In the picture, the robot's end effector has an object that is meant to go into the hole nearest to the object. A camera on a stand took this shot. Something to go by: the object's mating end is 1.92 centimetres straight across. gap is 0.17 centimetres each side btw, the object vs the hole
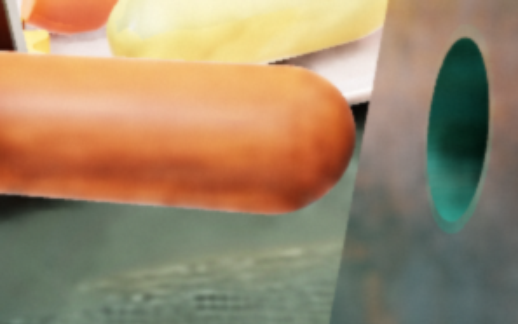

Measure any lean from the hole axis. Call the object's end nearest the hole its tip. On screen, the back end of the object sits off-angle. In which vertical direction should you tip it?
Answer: Down
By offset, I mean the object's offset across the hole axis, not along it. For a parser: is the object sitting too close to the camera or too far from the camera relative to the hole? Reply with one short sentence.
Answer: It is too far from the camera.
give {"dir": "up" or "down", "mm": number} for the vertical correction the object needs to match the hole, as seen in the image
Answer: {"dir": "up", "mm": 1.1}
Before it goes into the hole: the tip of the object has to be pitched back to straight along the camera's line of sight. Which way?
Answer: Away from the lens
